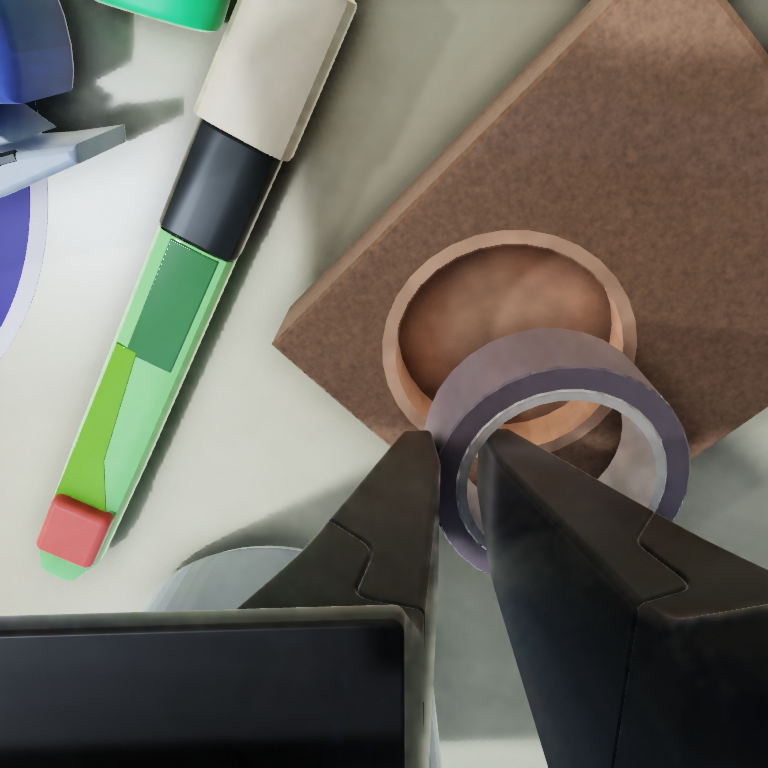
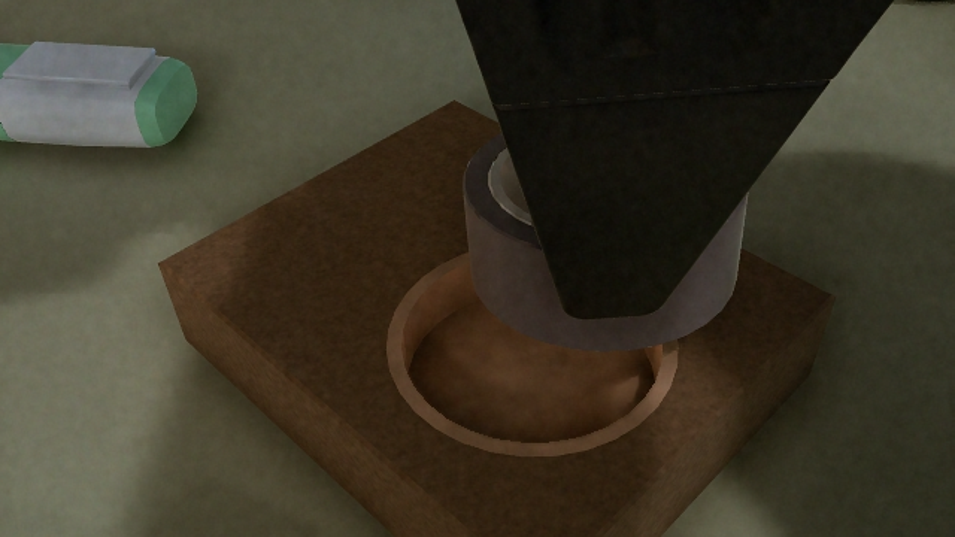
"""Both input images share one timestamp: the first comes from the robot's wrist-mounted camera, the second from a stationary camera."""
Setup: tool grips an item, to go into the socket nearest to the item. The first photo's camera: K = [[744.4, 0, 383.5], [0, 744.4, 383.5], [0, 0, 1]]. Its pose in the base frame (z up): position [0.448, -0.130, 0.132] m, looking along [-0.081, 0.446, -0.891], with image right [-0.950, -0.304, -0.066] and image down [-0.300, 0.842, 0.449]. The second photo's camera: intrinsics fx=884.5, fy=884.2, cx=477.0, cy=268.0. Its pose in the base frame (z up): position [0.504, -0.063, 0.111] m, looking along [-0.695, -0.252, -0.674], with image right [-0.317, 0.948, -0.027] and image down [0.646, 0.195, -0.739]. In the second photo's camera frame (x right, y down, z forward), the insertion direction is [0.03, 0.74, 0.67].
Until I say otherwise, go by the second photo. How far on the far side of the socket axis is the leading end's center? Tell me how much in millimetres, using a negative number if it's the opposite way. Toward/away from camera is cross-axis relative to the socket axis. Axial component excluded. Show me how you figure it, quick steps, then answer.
The second photo: leading end at (601, 264), socket at (531, 336)
The first photo: leading end at (538, 435), socket at (507, 353)
Let g be the gap along the axis, d the offset away from the second photo's camera, and s the offset to the right in the second photo
s ≈ 9.3 mm
In the second photo it looks 10.3 mm out along the axis: 0.68 g + 0.73 d - 0.04 s = 10.3
In the first photo it looks 2.3 mm across the axis (right is positive): 0.94 d - 0.34 s = 2.3
Solving: g = 9.5 mm, d = 5.8 mm
Answer: +5.8
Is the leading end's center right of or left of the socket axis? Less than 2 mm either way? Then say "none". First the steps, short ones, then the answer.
Leading end at (601, 264), socket at (531, 336)
Gap along the axis ≈ 9.3 mm
Pushed straight in, it lands at (597, 312)
Its miss has a component of 64.3 px right
Scale that way ≈ 6.92 px/mm
Offset = 64.3 / 6.92 = 9.3 mm
Answer: Right
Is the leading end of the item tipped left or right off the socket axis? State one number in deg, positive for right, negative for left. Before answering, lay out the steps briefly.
Leading end at (601, 264)
10 mm back along its center line: (602, 204)
If it were straight, that would be at (606, 208)
The difference has a component of 4.1 px left
At about 7.6 px/mm, that's 4.1 / 7.6 = 0.5 mm
Its back end leans asin(0.5 / 10) = 3° that way, so its leading end points right
Answer: +3
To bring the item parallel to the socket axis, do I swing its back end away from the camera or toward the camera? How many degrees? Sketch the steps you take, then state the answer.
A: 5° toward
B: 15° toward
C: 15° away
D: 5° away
If it were straight, the item would be seen about 48° from end-on
It's seen about 53° from end-on
Its back end leans 53 - 48 = 5° away from the camera, so its leading end points toward the camera
Answer: A
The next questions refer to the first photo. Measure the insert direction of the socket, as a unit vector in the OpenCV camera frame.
[0.07, -0.45, 0.89]
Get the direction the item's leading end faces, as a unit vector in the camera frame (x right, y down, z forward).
[-0.03, -0.41, 0.91]
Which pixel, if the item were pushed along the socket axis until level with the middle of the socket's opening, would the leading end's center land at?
(531, 407)
